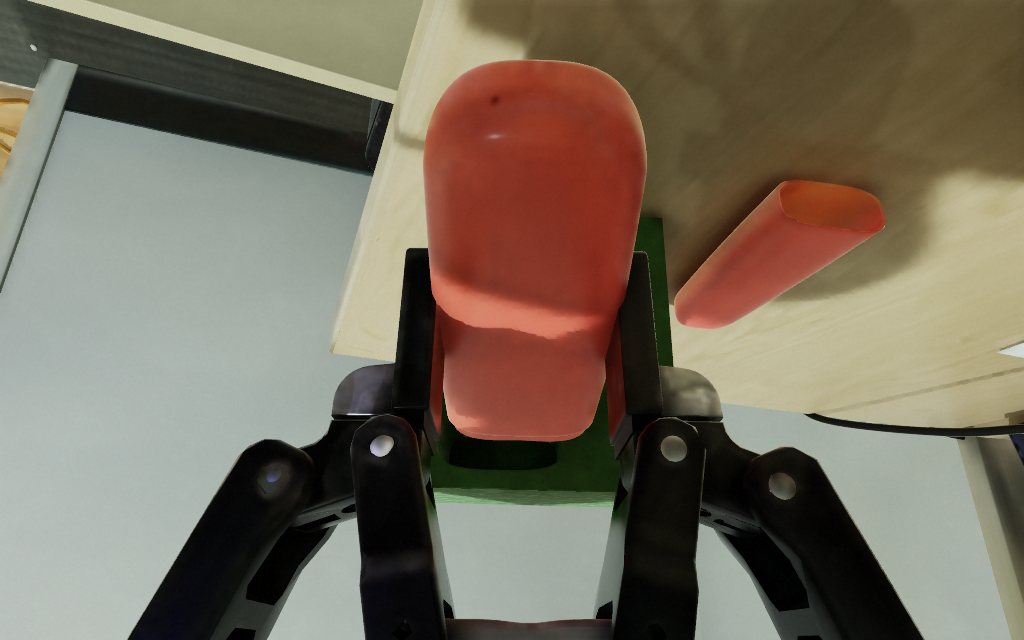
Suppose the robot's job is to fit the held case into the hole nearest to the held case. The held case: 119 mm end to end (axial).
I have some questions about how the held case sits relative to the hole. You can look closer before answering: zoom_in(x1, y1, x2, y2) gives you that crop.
zoom_in(240, 0, 830, 590)
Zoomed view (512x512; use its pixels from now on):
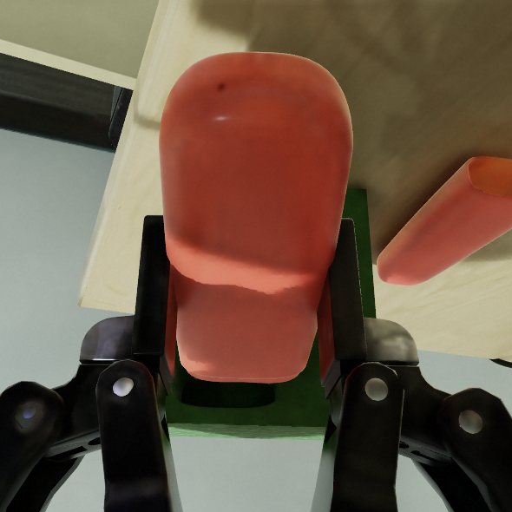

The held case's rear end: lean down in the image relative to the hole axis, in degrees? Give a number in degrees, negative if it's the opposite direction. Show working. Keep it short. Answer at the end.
Leading end at (243, 358)
50 mm back along its center line: (247, 284)
If it were straight, that would be at (243, 310)
The difference has a component of 27.3 px up in the image
At about 3.52 px/mm, that's 27.3 / 3.52 = 7.8 mm
Its rear end leans asin(7.8 / 50) = 9° that way, so its leading end points down in the image
Final answer: -9

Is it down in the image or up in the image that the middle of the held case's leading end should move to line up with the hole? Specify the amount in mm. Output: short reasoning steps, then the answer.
Leading end at (243, 358), hole at (225, 381)
Gap along the axis ≈ 30.3 mm
Pushed straight in, it lands at (243, 377)
Its miss has a component of 3.8 px up in the image
Scale that way ≈ 2.5 px/mm
Offset = 3.8 / 2.5 = 1.5 mm
Final answer: 1.5 mm down

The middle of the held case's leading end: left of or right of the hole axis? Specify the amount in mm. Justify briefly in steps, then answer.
Leading end at (243, 358), hole at (225, 381)
Gap along the axis ≈ 30.3 mm
Pushed straight in, it lands at (243, 377)
Its miss has a component of 17.6 px right
Scale that way ≈ 2.51 px/mm
Offset = 17.6 / 2.51 = 7.0 mm
Final answer: 7.0 mm right

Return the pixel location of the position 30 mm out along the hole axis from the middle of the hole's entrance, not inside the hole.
(223, 363)

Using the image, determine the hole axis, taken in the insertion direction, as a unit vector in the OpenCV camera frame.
[0.01, 0.39, 0.92]

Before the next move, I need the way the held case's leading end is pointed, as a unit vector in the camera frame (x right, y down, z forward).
[-0.01, 0.53, 0.85]
